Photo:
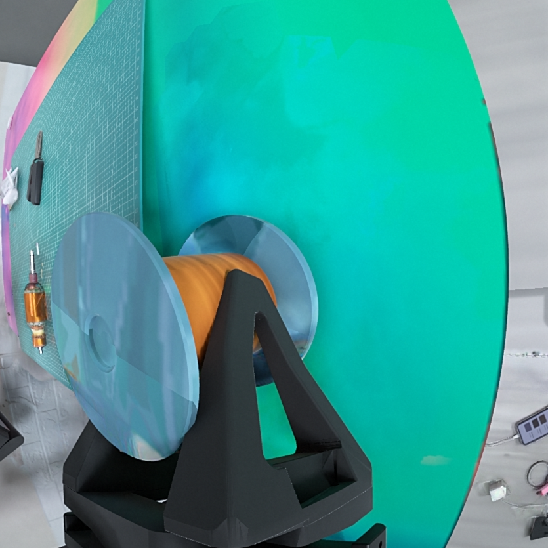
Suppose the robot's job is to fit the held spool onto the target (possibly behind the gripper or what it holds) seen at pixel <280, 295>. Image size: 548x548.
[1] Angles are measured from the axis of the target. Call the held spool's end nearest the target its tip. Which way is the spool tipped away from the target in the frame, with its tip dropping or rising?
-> rising
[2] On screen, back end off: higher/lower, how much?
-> Lower, 4°
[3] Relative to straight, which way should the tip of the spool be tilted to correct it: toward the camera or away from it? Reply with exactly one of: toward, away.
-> toward
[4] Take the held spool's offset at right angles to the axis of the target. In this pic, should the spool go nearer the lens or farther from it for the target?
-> Nearer
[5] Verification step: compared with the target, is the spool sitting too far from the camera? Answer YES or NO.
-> YES
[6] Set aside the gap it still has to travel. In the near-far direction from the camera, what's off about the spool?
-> It's too far from the camera.
